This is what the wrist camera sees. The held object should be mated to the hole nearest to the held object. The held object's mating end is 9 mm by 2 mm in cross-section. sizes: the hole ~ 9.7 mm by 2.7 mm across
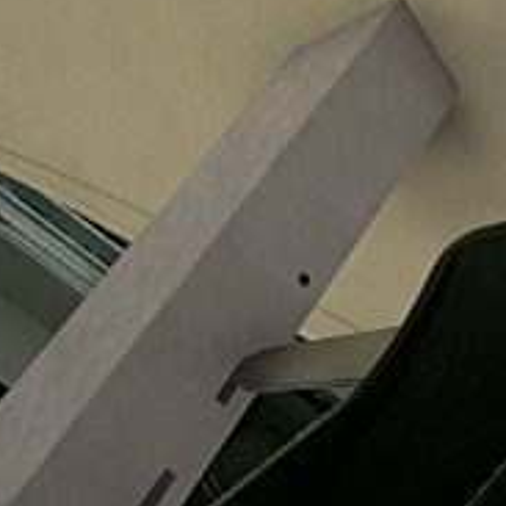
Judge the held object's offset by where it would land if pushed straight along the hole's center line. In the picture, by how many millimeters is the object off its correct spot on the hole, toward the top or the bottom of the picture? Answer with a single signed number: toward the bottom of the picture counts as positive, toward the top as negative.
-1 mm

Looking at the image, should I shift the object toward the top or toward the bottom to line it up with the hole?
Shift it toward the bottom of the image.

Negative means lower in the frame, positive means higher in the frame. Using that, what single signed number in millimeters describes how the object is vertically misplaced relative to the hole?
+1 mm

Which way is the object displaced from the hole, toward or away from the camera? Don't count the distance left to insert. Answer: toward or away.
toward

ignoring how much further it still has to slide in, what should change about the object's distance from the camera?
make it farther

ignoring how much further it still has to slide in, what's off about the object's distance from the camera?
it's too close

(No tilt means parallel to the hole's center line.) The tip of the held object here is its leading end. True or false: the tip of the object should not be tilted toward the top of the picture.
False

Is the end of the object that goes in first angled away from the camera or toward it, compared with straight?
toward
